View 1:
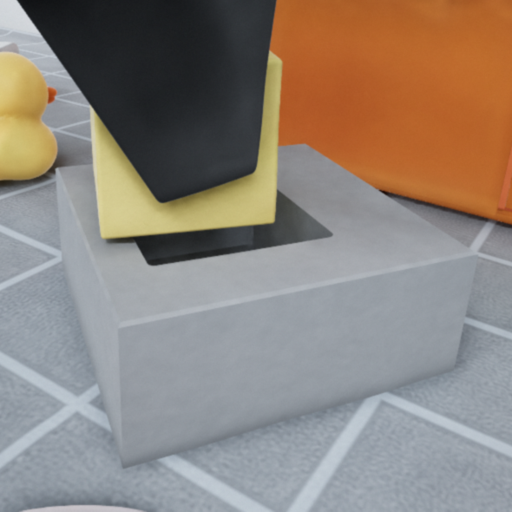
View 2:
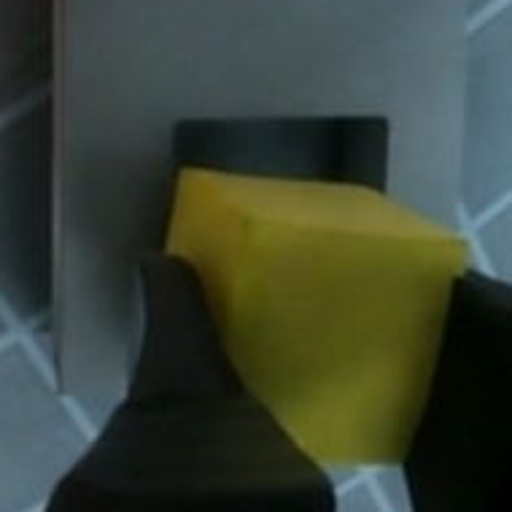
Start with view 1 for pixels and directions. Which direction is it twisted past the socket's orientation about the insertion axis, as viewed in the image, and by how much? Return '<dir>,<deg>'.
clockwise,8
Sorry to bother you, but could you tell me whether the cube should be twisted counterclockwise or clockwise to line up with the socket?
Counterclockwise
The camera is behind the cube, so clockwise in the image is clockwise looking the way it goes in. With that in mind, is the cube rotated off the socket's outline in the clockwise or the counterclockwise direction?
It's rotated off in the clockwise direction.
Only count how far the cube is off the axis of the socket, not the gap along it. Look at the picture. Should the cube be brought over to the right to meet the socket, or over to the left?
right
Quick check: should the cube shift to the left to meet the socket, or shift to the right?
It should shift to the right.
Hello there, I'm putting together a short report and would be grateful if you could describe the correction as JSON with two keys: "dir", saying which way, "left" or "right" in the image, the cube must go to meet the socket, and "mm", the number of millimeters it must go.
{"dir": "right", "mm": 8.1}
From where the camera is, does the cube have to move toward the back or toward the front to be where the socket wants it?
front
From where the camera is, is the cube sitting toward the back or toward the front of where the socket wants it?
back
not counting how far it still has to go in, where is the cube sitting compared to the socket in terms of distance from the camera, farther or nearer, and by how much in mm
farther, 1.9 mm
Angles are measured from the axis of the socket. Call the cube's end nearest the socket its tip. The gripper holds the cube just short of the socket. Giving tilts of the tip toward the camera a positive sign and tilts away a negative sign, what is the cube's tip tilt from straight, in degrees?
-2°
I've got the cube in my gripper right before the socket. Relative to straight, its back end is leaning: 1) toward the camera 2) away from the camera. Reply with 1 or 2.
1
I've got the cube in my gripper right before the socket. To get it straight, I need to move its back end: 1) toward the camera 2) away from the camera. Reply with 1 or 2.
2
